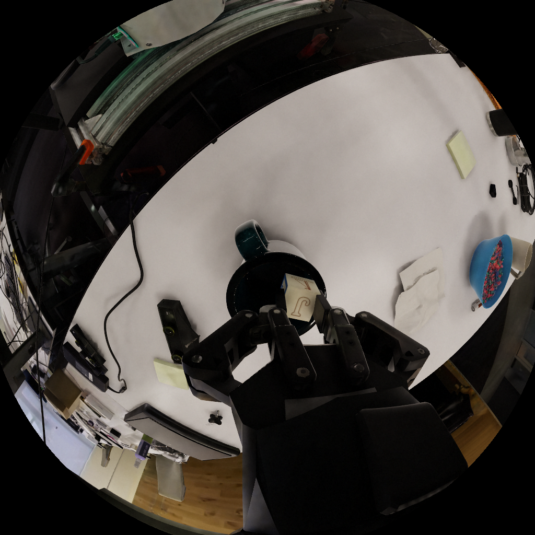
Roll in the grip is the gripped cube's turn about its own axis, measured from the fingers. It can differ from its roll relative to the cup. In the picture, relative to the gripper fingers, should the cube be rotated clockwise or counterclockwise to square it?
It should be rotated counterclockwise.
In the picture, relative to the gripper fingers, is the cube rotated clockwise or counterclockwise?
It's rotated clockwise.
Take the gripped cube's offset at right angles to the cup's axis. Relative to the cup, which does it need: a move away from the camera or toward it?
away
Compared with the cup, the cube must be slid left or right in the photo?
Left
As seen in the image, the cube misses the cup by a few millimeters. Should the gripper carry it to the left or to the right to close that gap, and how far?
To the left, 20.3 mm
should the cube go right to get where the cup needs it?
no
